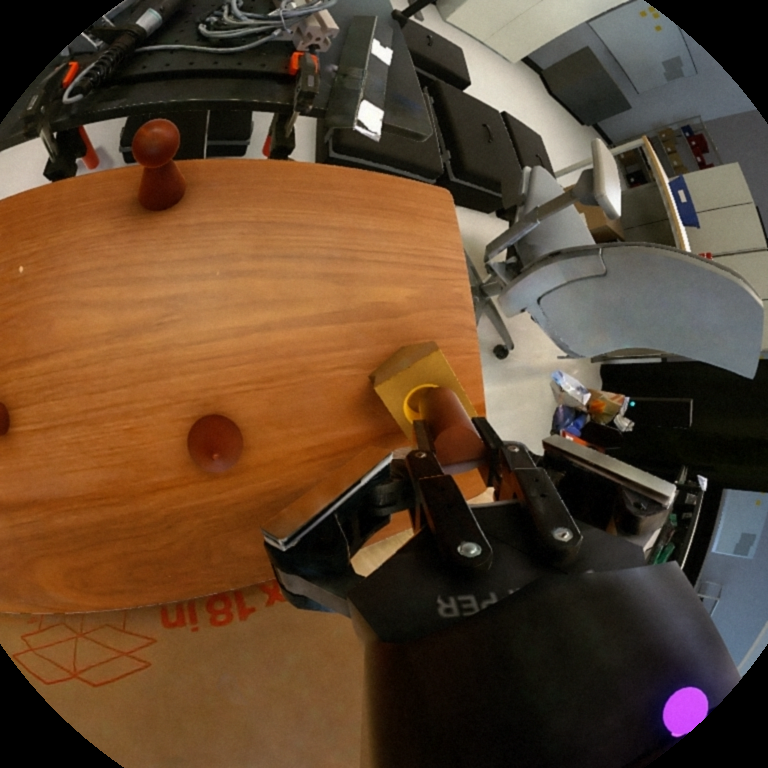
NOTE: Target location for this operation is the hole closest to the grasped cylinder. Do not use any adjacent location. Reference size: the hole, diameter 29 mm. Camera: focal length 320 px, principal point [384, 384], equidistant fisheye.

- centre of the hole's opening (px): [427, 406]
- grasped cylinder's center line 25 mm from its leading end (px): [444, 420]
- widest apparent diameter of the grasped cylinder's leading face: 41 px
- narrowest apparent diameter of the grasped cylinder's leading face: 38 px
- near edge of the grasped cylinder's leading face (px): [433, 387]
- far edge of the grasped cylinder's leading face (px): [444, 424]
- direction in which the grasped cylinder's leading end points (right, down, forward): [0.04, -0.28, 0.96]
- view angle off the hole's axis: 22°
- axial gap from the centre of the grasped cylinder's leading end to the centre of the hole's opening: 6.7 mm
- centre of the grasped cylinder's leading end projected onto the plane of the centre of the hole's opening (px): [437, 402]

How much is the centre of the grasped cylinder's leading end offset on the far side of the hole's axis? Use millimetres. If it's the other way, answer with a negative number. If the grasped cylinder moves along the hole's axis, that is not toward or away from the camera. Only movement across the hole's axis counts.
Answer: -0.8

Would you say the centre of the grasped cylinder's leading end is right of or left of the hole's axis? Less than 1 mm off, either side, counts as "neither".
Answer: right

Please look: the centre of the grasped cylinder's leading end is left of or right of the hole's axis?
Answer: right
